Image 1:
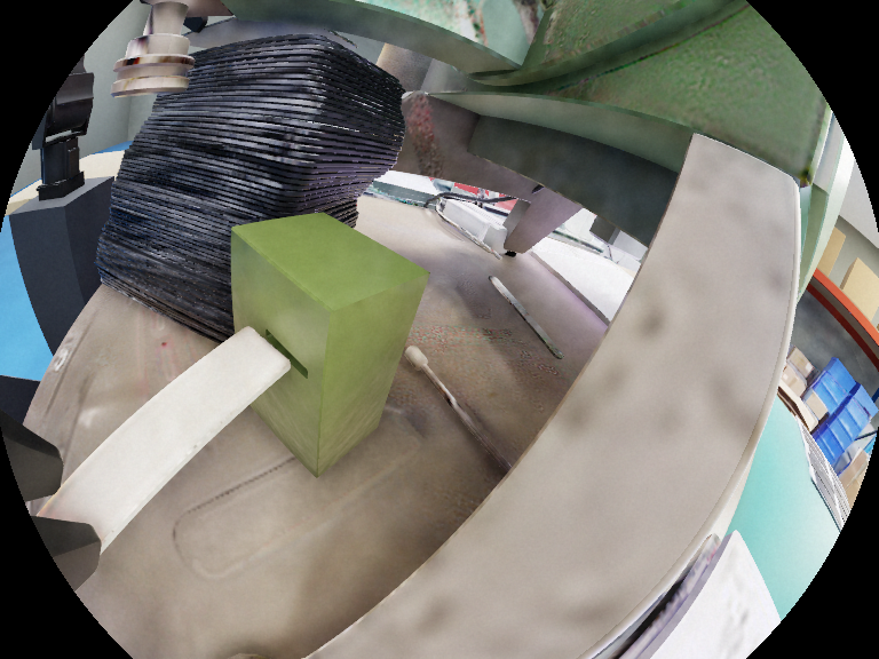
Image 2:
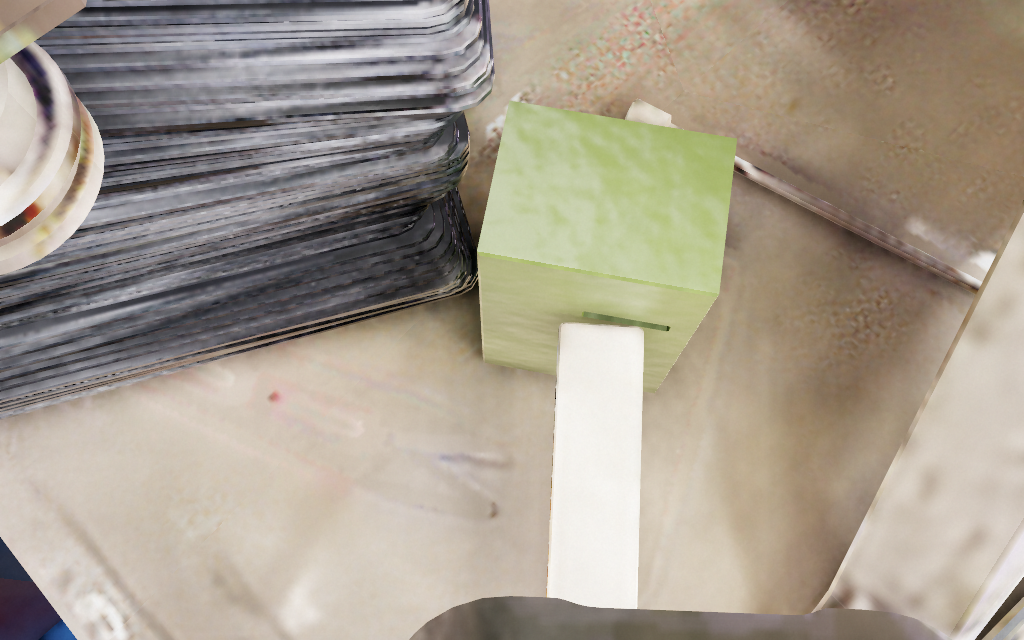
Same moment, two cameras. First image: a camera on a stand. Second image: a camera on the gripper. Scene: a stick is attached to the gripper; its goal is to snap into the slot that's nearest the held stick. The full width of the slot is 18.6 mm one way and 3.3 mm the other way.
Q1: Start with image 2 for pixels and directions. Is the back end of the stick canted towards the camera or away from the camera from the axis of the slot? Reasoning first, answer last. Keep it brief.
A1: If it were straight, the stick would be seen about 70° from end-on
It's seen about 79° from end-on
Its back end leans 79 - 70 = 9° away from the camera, so its leading end points towards the camera
Answer: Away

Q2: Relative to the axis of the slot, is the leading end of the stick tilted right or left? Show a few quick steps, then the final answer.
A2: Leading end at (601, 325)
50 mm back along its center line: (592, 570)
If it were straight, that would be at (562, 566)
The difference has a component of 30.8 px right
At about 5.15 px/mm, that's 30.8 / 5.15 = 6.0 mm
Its back end leans asin(6.0 / 50) = 7° that way, so its leading end points left
Answer: Left

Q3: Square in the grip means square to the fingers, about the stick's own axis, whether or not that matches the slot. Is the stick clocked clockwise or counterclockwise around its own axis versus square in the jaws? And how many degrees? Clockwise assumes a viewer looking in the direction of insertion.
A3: Clockwise, 4 degrees

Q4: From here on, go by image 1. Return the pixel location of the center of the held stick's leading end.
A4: (269, 345)

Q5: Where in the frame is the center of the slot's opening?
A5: (285, 352)

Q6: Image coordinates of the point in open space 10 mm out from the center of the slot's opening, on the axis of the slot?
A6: (252, 369)

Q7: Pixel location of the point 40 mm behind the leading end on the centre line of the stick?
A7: (149, 446)

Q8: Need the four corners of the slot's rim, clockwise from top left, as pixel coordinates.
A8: (265, 327), (308, 370), (307, 379), (266, 337)

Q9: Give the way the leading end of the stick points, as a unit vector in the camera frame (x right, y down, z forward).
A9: [0.44, -0.51, 0.74]

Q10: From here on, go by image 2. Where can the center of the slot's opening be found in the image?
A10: (625, 321)

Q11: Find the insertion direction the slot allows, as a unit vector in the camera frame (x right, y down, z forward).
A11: [0.18, -0.93, 0.33]

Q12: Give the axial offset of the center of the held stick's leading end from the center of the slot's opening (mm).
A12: 1.7 mm

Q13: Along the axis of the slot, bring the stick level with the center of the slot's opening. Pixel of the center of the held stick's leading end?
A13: (602, 317)

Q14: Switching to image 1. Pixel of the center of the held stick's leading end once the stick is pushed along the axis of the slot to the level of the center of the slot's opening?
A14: (274, 342)

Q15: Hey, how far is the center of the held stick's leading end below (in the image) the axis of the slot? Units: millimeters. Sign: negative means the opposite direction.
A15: -3.5

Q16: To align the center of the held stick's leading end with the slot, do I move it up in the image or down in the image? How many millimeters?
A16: Down, 3.5 mm
